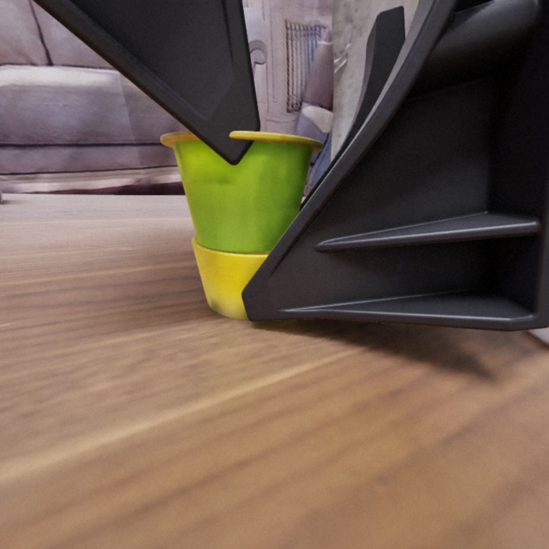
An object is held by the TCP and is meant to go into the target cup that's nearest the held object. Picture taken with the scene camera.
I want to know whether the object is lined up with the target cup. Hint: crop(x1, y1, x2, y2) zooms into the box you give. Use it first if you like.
crop(150, 80, 410, 340)
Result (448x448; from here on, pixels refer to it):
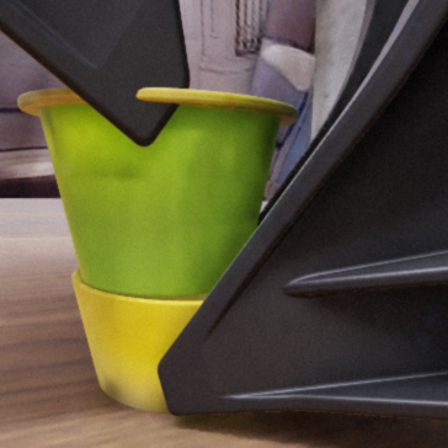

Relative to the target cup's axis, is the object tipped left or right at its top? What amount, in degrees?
left, 1 degree

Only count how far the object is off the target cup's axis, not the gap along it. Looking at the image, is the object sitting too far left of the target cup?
Yes

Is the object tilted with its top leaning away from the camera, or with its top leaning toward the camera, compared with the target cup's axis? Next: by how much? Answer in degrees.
0 degrees

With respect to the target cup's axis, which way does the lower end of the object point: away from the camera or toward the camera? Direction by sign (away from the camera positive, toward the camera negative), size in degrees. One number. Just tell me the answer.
0

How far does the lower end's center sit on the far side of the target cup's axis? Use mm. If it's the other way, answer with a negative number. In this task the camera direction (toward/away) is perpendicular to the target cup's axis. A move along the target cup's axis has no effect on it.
-3.8

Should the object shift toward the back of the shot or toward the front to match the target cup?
Toward the back

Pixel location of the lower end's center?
[165, 273]

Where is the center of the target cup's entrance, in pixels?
[179, 273]

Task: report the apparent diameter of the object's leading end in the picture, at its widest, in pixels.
165 px

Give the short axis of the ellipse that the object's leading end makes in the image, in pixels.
40 px

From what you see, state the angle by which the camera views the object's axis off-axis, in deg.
76 degrees

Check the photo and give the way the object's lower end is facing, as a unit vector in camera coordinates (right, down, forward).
[-0.03, 0.93, 0.37]

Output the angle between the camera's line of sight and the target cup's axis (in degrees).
77 degrees

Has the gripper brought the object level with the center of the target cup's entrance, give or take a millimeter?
yes

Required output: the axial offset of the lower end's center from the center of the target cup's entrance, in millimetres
0.7 mm

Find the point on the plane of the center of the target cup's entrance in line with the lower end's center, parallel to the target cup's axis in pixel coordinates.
[165, 276]
